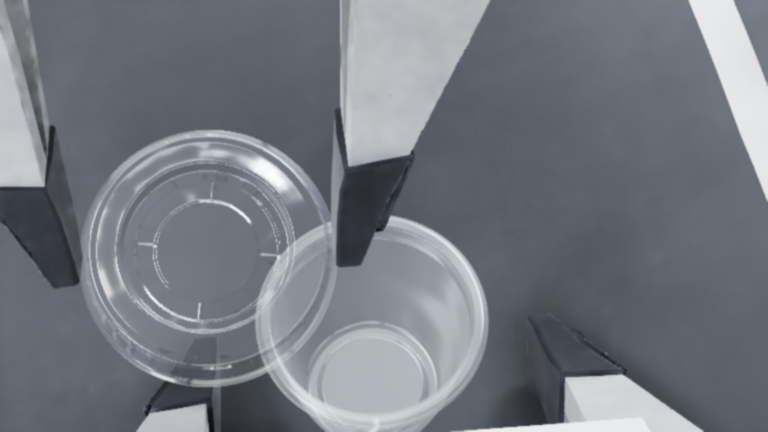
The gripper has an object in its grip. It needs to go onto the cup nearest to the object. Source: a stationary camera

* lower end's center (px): (208, 257)
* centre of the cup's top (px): (371, 318)
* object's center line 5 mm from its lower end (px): (207, 251)
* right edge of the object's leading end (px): (340, 247)
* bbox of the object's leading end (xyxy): [79, 131, 337, 387]
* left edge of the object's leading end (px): (76, 268)
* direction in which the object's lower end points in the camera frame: [-0.02, 0.25, 0.97]
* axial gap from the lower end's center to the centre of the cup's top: 19 mm
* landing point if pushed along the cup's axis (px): (214, 297)
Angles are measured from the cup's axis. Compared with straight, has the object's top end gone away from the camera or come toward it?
Toward
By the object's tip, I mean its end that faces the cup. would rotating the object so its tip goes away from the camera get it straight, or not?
no
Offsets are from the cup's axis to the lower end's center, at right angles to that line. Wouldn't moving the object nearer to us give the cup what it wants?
Yes
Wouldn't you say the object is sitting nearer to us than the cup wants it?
No
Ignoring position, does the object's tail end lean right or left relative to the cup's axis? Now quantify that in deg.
0 degrees
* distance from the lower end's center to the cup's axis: 30 mm
